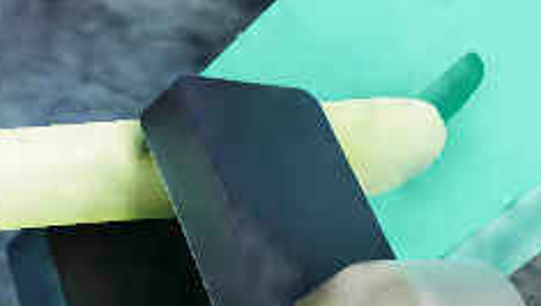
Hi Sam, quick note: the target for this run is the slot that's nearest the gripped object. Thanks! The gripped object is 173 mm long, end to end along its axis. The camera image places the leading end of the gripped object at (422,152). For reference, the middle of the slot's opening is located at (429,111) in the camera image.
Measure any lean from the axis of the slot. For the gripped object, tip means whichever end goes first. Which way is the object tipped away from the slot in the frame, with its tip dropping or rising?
rising

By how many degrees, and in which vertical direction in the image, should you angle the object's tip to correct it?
1.8° down

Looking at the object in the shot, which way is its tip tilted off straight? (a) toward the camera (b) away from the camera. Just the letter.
a

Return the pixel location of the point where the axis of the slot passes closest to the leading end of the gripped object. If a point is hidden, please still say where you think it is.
(418,111)

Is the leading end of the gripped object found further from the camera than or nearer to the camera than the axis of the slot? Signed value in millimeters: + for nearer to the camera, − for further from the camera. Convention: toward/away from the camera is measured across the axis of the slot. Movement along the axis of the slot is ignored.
1

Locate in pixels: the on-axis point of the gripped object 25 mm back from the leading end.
(305,164)

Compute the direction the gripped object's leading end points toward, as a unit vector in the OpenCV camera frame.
[0.60, 0.08, 0.79]

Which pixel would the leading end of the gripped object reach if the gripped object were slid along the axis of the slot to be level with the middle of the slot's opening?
(433,152)

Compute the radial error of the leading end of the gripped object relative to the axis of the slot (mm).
6
